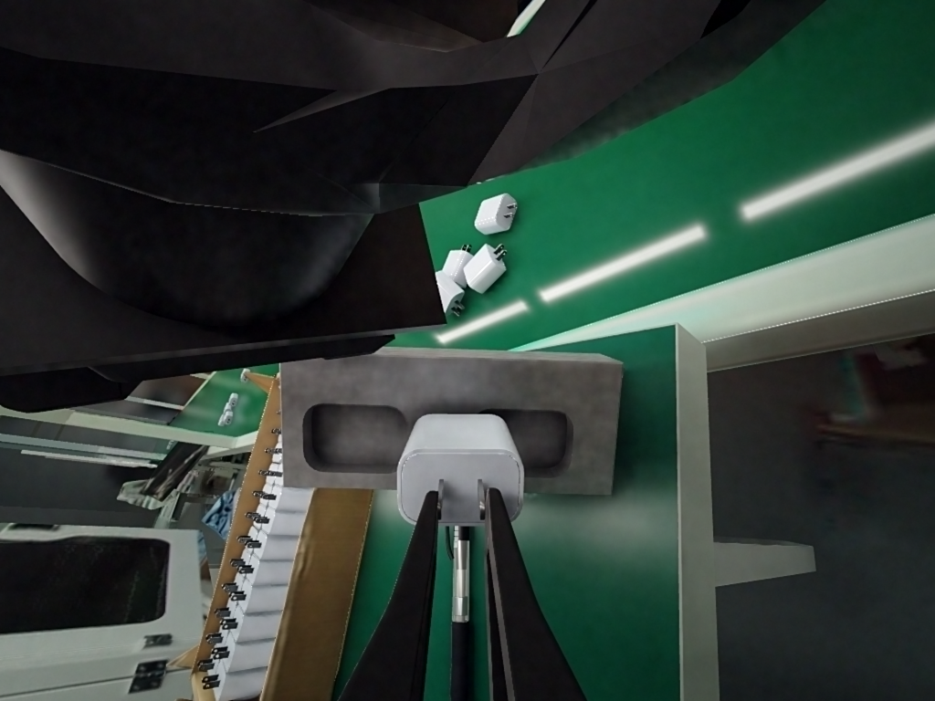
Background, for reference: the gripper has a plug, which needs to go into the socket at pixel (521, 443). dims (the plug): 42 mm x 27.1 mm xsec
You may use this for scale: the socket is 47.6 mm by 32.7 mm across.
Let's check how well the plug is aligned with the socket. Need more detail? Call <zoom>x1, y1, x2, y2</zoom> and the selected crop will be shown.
<zoom>230, 270, 650, 690</zoom>
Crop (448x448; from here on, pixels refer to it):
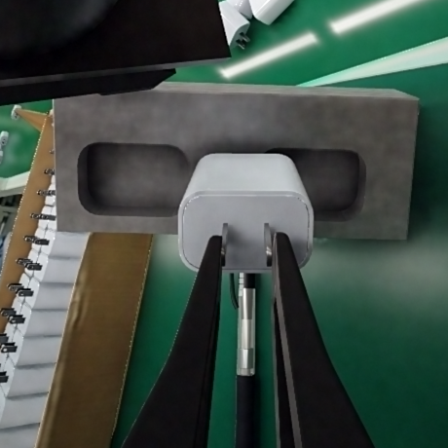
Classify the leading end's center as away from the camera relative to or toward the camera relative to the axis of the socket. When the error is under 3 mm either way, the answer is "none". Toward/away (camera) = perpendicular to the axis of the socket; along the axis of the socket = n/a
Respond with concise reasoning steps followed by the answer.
Leading end at (245, 184), socket at (310, 185)
Gap along the axis ≈ 5.6 mm
Pushed straight in, it lands at (245, 179)
Its miss has a component of 18.5 px toward the camera
Scale that way ≈ 2.22 px/mm
Offset = 18.5 / 2.22 = 8.3 mm
=> Toward
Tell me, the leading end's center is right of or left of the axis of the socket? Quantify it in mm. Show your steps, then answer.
Leading end at (245, 184), socket at (310, 185)
Gap along the axis ≈ 5.6 mm
Pushed straight in, it lands at (245, 179)
Its miss has a component of 62.3 px left
Scale that way ≈ 2.31 px/mm
Offset = 62.3 / 2.31 = 27.0 mm
=> Left, 27.0 mm
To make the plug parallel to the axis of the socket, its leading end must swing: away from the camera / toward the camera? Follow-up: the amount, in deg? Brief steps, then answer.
If it were straight, the plug would be seen about 21° from end-on
It's seen about 20° from end-on
Its rear end leans 21 - 20 = 1° toward the camera, so its leading end points away from the camera
=> Toward, 1°
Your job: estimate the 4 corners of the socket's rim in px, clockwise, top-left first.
(257, 146), (368, 150), (362, 222), (254, 219)
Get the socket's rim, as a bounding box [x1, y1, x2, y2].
[254, 146, 368, 222]
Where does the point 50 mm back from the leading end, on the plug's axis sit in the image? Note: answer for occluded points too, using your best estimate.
(245, 244)
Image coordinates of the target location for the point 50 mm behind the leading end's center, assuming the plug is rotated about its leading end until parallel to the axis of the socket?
(245, 249)
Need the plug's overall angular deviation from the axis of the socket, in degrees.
2°
